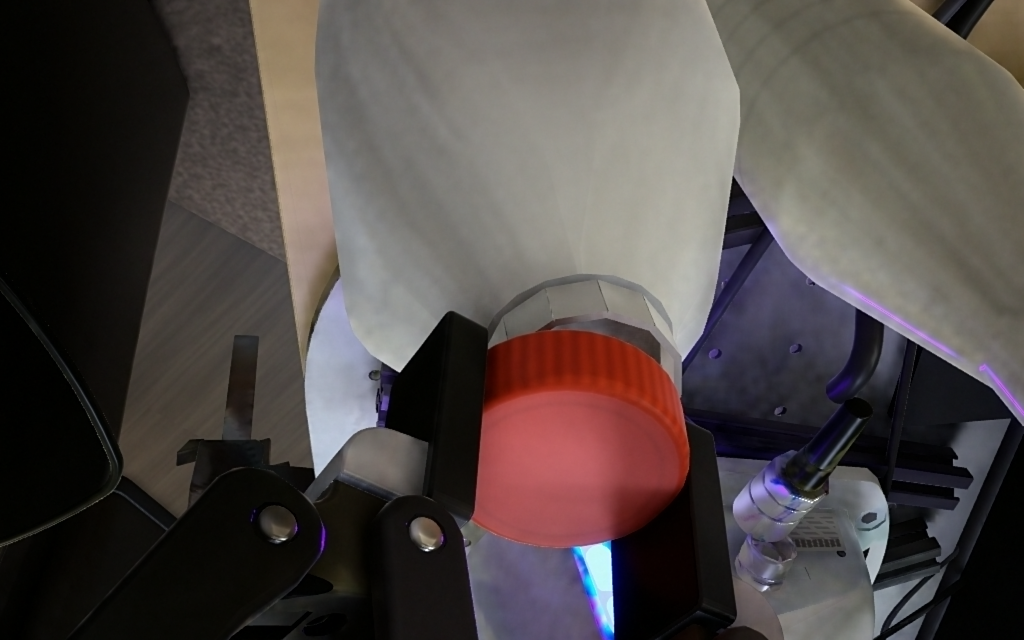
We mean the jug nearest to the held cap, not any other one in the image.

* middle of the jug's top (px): [587, 393]
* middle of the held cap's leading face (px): [561, 415]
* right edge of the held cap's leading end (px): [680, 396]
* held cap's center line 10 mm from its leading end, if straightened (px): [571, 456]
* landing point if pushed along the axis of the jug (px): [556, 397]

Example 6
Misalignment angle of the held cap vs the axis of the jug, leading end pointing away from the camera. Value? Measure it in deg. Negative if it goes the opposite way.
-1

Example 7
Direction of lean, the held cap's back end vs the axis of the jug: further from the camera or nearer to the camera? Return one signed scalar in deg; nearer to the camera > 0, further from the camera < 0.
-1

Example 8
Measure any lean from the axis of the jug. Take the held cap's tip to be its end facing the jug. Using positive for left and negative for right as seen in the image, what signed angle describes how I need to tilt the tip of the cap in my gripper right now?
9°

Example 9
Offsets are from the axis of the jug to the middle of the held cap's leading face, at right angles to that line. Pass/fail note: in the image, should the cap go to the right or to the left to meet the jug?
To the right
